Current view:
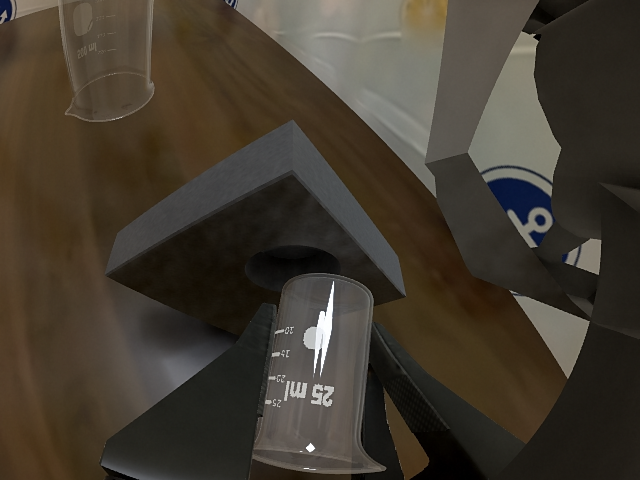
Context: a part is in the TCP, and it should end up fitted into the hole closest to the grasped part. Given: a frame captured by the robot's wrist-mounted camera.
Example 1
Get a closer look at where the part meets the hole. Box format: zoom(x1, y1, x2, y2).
zoom(130, 150, 460, 480)
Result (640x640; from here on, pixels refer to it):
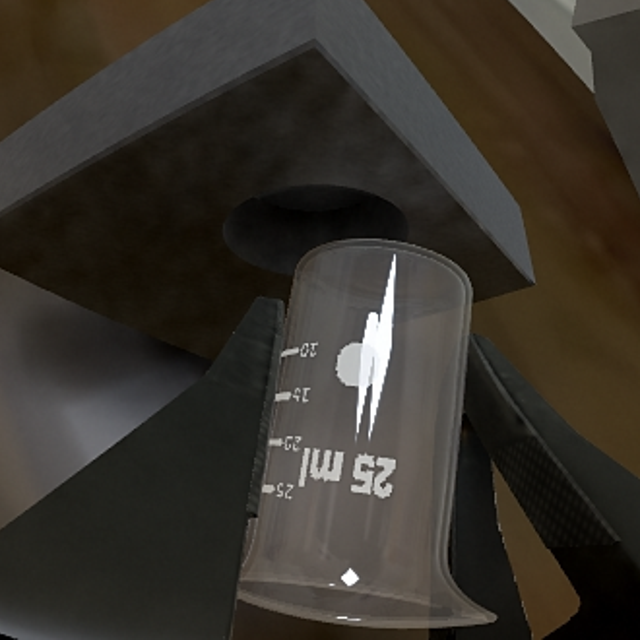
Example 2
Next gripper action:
Tilt the part's rear end 10.9 degrees right and 3.6 degrees towards the camera, pivoting on its leading end. Move the part 12.3 mm left and 4.6 mm towards the camera. Then slide it straight in.
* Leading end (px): [385, 270]
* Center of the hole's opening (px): [315, 236]
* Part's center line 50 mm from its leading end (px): [346, 549]
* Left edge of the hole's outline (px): [224, 239]
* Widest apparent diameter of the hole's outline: 186 px
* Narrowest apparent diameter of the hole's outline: 91 px
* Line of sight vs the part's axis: 67.7 degrees
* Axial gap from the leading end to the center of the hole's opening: 5.2 mm
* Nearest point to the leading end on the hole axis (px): [316, 262]
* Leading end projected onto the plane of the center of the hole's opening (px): [383, 245]
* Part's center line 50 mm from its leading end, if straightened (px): [406, 551]
